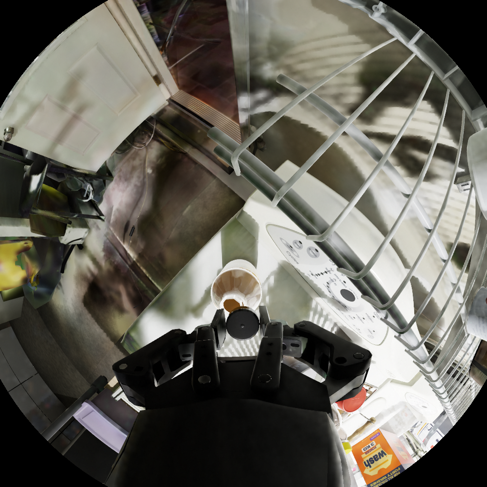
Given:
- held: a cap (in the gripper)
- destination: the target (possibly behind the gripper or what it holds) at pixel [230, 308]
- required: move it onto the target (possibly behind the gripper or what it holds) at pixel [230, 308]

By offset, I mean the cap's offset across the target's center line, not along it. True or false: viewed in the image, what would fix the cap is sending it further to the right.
False

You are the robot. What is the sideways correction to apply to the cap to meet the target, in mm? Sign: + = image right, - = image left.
-14 mm

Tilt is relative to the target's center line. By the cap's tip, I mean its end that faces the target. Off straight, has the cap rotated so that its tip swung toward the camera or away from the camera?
Away from the camera

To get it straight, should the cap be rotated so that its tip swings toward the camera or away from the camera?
Toward the camera

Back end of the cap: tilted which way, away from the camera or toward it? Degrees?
Toward the camera, 9°
